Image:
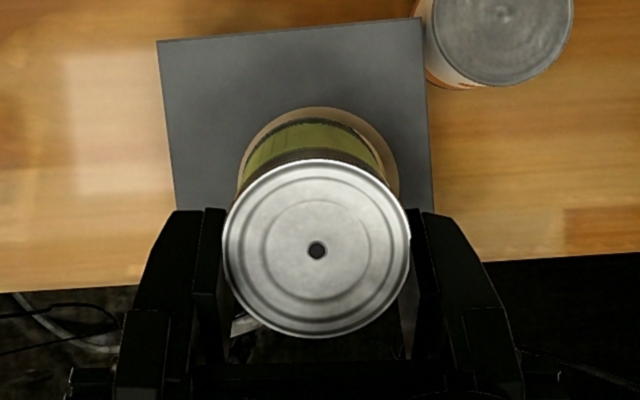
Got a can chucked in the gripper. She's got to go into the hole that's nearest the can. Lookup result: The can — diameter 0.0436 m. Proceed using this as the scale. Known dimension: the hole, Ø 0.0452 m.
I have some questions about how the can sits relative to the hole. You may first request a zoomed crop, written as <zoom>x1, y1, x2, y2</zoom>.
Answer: <zoom>160, 70, 400, 310</zoom>
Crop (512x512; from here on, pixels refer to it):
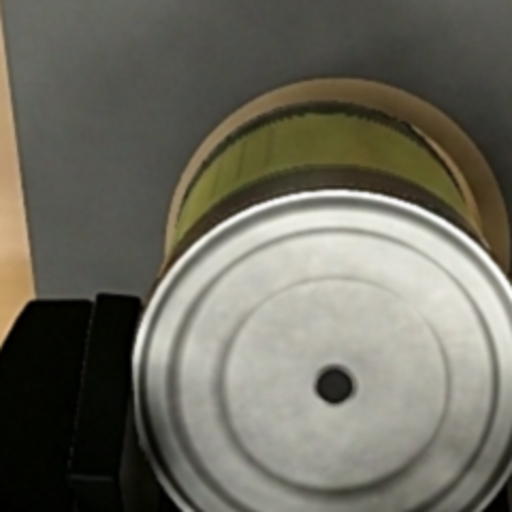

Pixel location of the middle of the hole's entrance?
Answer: [338, 252]

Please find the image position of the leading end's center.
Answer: [323, 246]

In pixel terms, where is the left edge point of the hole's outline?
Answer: [192, 252]

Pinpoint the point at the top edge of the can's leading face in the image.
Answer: [323, 99]

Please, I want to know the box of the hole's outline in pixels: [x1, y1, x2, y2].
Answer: [193, 107, 482, 393]

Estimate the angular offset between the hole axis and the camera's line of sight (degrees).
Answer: 7 degrees

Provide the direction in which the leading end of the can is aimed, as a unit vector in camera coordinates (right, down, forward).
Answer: [-0.03, -0.27, 0.96]

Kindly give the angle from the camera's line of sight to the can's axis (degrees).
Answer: 14 degrees

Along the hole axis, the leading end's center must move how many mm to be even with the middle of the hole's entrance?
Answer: Can't tell exactly from nearly end-on: probably 1 to 24 mm. A look from the side would settle it.

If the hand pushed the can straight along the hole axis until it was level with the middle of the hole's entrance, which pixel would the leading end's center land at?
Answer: [323, 238]

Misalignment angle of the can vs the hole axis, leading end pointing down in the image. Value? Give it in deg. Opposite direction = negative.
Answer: -7

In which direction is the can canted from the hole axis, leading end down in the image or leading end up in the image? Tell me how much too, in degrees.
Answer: up, 7 degrees

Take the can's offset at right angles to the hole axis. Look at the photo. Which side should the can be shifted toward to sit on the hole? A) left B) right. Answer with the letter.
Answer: B

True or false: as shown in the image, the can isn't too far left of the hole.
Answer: False

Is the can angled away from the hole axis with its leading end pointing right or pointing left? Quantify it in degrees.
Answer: left, 1 degree

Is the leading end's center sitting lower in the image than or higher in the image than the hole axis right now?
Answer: higher

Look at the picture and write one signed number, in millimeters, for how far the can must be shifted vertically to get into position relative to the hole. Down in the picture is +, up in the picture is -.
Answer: +2.2 mm
